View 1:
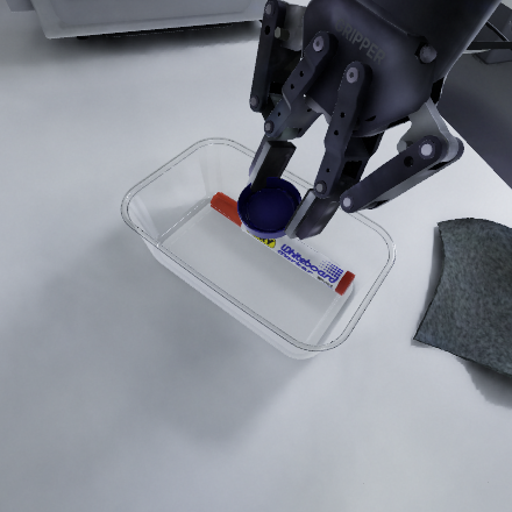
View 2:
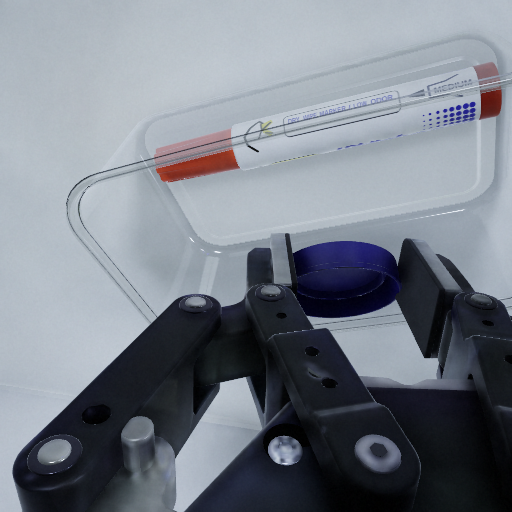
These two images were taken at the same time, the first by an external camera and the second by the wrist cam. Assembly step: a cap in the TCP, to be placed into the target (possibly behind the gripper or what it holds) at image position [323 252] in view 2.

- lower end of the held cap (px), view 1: [270, 211]
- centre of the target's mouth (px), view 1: [259, 224]
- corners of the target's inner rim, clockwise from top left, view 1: [107, 206], [215, 130], [404, 240], [324, 362]
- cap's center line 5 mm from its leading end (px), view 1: [270, 207]
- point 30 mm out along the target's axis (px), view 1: [261, 194]
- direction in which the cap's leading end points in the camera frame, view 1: [0.02, 0.42, 0.91]
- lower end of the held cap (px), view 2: [336, 270]
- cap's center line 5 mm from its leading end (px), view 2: [337, 283]
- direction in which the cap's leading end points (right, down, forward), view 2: [0.00, -0.87, 0.49]
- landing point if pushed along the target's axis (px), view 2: [334, 242]
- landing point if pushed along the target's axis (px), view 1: [269, 224]
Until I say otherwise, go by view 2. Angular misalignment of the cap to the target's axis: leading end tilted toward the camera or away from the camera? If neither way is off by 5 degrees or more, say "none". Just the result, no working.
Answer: toward
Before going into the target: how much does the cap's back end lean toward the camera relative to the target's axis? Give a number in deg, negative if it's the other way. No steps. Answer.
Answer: -13
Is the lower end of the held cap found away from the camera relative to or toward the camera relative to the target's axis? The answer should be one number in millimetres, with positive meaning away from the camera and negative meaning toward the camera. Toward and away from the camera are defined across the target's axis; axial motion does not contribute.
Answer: -5
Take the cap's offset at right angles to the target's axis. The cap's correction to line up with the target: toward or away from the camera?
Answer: Away
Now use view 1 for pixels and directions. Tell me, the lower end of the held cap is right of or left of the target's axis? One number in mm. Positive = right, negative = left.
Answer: 7
